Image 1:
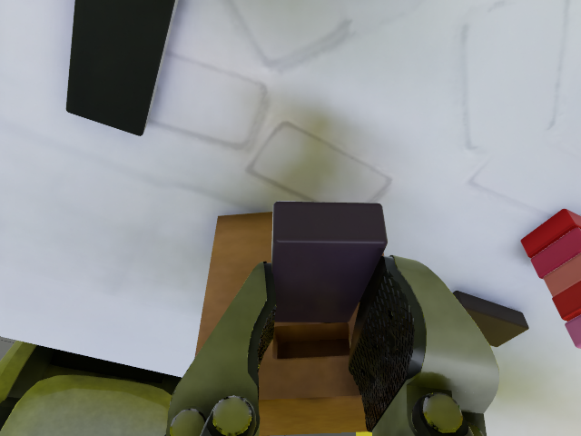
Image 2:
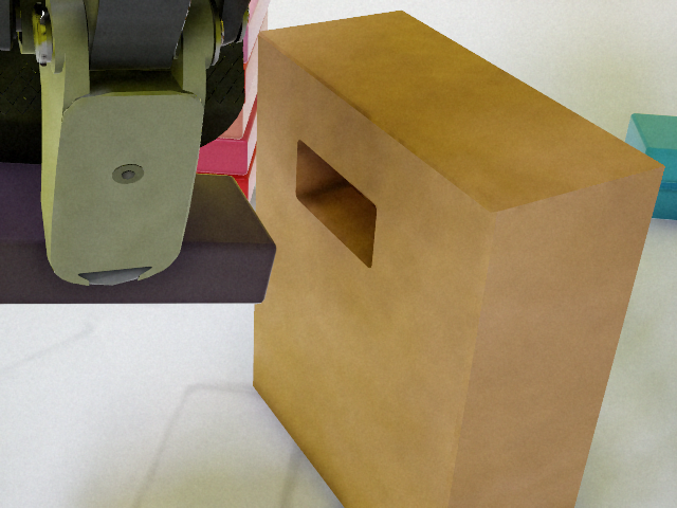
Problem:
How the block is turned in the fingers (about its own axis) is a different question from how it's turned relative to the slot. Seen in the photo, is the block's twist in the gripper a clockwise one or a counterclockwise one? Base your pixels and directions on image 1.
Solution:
It's a counterclockwise twist.
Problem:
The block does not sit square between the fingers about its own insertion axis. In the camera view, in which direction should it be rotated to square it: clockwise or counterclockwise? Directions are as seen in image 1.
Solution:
Clockwise
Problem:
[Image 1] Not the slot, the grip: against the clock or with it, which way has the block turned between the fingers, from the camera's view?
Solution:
against
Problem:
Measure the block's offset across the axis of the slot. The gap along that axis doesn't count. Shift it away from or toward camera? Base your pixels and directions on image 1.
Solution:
Toward
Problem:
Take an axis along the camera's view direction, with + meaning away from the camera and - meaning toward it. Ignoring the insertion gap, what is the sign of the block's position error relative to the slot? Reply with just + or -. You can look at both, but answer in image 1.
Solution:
+
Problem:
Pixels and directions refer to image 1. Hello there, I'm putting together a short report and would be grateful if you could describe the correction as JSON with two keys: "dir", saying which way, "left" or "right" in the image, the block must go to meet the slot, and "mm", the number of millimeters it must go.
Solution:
{"dir": "left", "mm": 1.1}
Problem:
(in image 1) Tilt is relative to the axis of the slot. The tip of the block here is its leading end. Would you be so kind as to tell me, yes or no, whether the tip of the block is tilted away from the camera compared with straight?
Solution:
Yes
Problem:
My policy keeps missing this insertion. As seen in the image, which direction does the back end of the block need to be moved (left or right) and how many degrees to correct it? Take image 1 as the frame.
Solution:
Left, 8 degrees
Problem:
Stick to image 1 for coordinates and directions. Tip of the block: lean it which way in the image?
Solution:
Right
